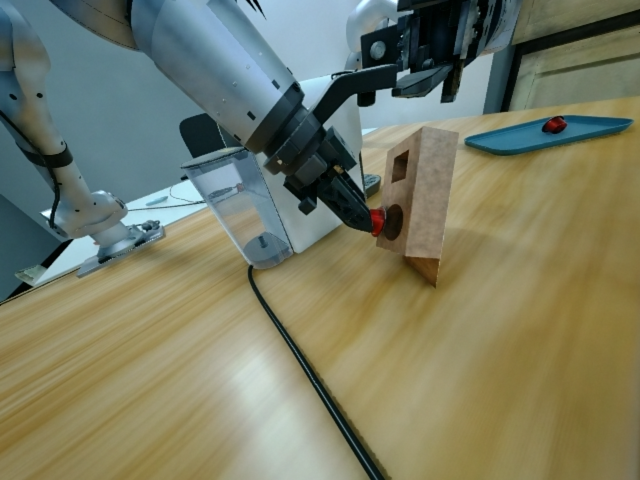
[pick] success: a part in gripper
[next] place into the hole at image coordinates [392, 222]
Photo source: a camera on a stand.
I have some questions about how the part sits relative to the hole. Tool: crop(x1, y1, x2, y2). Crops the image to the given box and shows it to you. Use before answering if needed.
crop(340, 180, 440, 280)
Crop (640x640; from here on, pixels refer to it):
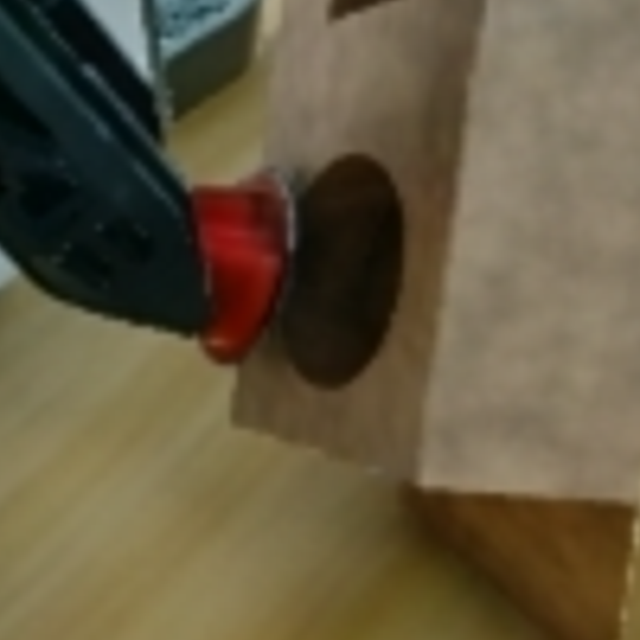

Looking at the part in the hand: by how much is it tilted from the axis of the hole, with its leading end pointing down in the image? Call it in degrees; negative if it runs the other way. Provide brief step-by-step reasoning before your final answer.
Leading end at (248, 268)
10 mm back along its center line: (197, 258)
If it were straight, that would be at (196, 263)
The difference has a component of 5.4 px up in the image
At about 5.55 px/mm, that's 5.4 / 5.55 = 1.0 mm
Its back end leans asin(1.0 / 10) = 6° that way, so its leading end points down in the image
Final answer: 6

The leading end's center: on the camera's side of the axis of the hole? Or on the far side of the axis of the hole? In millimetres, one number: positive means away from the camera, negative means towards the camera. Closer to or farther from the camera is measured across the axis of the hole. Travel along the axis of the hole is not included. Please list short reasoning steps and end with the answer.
Leading end at (248, 268), hole at (335, 272)
Gap along the axis ≈ 3.7 mm
Pushed straight in, it lands at (267, 270)
Its miss has a component of 68.0 px away from the camera
Scale that way ≈ 2.77 px/mm
Offset = 68.0 / 2.77 = 24.5 mm
Final answer: 24.5

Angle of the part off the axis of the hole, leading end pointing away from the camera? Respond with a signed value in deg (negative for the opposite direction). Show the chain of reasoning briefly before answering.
If it were straight, the part would be seen about 65° from end-on
It's seen about 64° from end-on
Its back end leans 65 - 64 = 1° towards the camera, so its leading end points away from the camera
Final answer: 1

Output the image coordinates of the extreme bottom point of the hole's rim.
(318, 389)

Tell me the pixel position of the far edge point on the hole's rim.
(280, 267)

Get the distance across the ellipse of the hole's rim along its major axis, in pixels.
240 px

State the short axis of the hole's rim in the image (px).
121 px

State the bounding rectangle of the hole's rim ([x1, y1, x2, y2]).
[278, 153, 404, 390]

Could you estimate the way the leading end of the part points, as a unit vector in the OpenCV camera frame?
[0.97, 0.17, 0.17]
